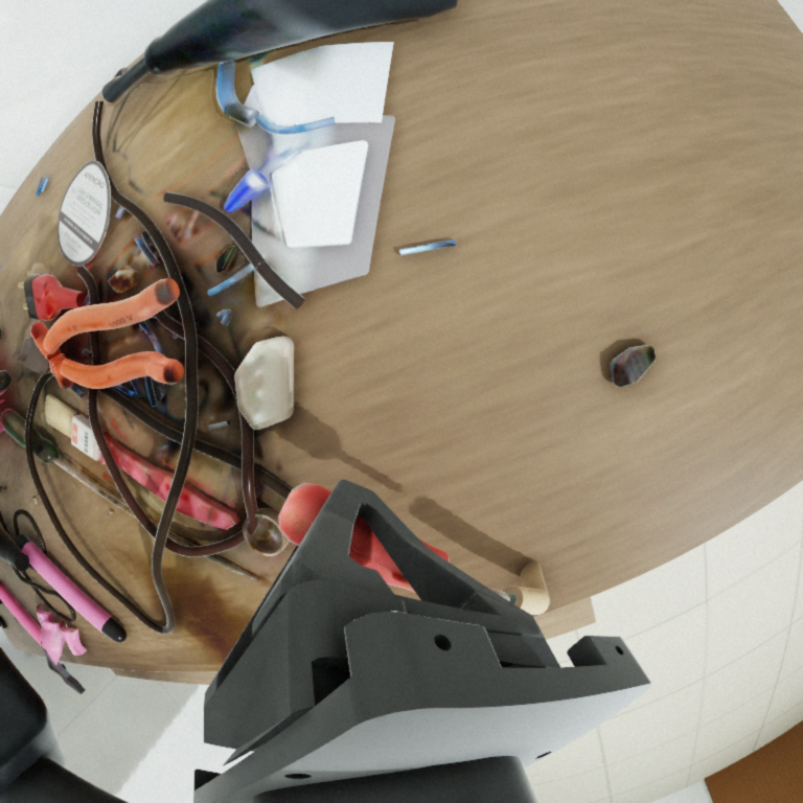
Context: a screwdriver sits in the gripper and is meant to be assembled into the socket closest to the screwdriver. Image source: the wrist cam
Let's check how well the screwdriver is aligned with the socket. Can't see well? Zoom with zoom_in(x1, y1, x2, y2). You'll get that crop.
zoom_in(460, 560, 570, 670)
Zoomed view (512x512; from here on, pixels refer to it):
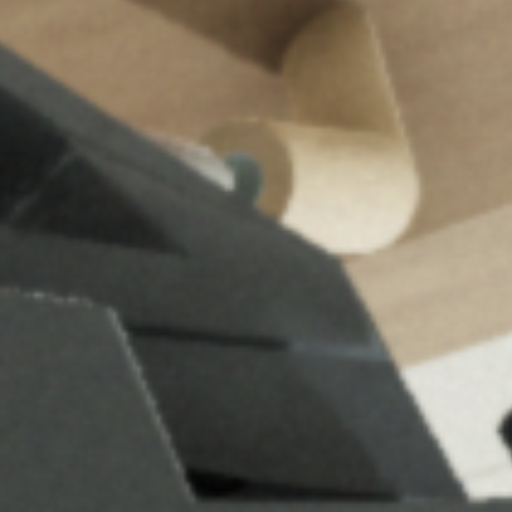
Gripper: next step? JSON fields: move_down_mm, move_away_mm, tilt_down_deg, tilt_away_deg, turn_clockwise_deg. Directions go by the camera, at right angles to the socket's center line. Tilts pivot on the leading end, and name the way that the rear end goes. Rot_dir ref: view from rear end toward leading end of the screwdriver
{"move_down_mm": -0.1, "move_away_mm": 2.8, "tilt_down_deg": 12, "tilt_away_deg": -20, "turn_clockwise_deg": 0}
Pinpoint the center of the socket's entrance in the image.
[236, 184]
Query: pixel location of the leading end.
[228, 184]
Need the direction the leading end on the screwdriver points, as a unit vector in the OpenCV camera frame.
[0.86, 0.48, 0.16]
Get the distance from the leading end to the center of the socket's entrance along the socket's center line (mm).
6 mm
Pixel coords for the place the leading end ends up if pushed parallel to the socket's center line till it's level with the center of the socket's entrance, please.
[262, 187]
